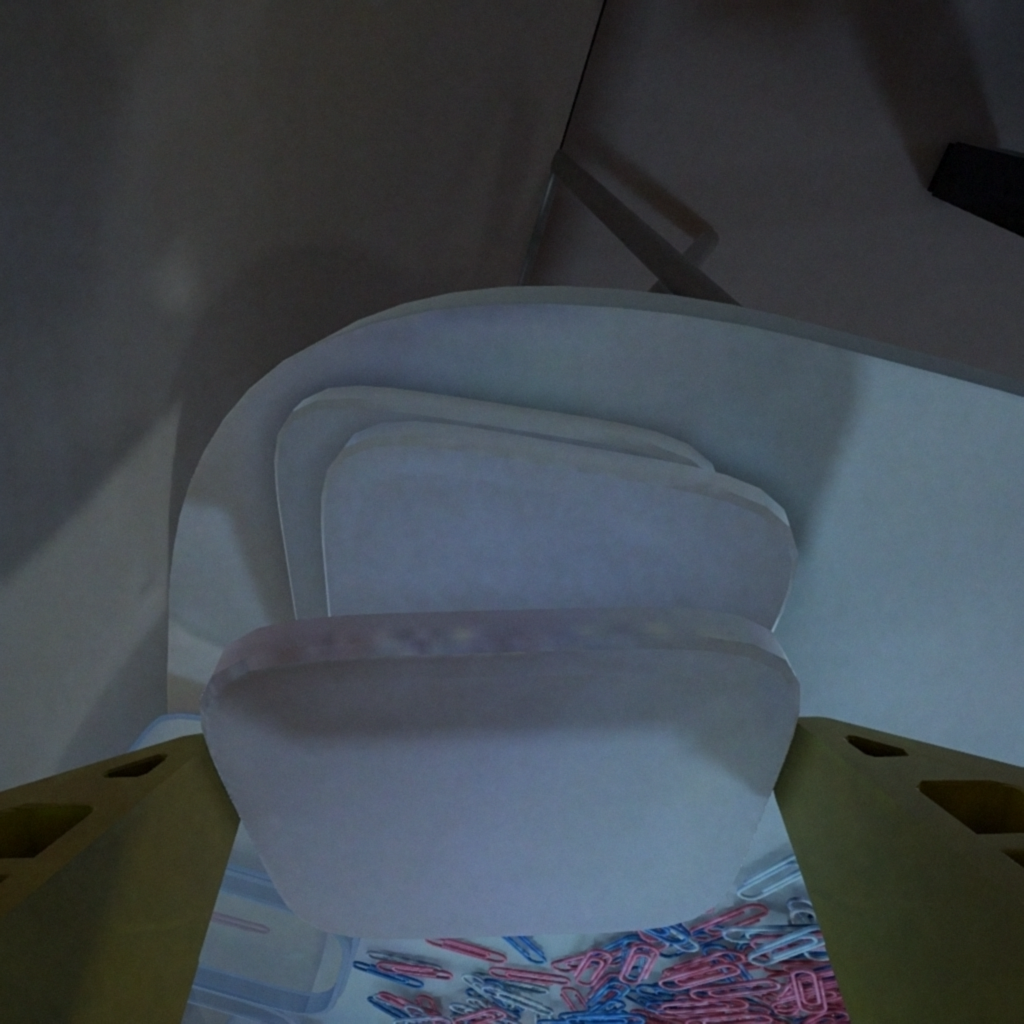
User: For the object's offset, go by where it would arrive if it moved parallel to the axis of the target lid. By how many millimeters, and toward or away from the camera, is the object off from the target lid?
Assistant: 6.9 mm away from the camera.
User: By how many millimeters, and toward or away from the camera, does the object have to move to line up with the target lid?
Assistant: 6.9 mm toward the camera.
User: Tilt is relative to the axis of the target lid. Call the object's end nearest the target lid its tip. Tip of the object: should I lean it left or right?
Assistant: Right.
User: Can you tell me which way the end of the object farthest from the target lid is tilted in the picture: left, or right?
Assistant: Right
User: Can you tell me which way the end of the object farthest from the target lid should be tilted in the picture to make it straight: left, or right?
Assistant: Left
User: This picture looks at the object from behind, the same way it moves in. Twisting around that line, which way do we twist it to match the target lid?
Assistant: Clockwise.
